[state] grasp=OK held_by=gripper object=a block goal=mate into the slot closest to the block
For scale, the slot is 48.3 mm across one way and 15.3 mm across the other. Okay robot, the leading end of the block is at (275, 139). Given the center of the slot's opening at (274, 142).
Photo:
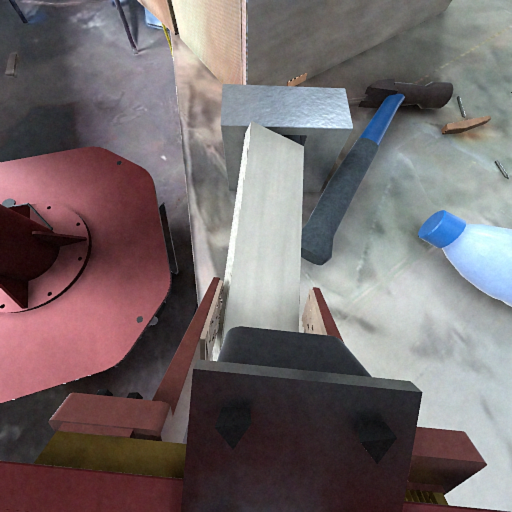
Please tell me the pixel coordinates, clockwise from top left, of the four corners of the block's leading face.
(251, 120), (304, 146), (295, 156), (245, 133)
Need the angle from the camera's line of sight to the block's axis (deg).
42.7
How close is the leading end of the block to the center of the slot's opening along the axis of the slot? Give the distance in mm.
2.6 mm
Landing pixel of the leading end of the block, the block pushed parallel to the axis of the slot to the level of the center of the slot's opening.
(275, 137)
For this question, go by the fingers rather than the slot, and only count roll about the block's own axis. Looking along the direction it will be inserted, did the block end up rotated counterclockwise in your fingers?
No
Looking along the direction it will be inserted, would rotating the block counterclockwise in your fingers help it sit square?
Yes
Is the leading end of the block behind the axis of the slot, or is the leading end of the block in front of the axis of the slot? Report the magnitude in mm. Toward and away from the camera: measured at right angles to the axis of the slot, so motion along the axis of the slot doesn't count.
5.2 mm in front
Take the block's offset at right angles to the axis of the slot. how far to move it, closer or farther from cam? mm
farther, 5.2 mm
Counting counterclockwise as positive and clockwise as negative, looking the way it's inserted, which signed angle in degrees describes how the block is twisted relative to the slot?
-22.2°
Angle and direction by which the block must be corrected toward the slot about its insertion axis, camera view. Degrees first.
22.2° counterclockwise
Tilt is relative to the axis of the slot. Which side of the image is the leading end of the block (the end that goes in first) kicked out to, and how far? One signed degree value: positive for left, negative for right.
-6.0°
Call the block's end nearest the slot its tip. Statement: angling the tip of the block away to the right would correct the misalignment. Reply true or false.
false
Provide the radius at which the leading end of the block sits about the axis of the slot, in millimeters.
5.2
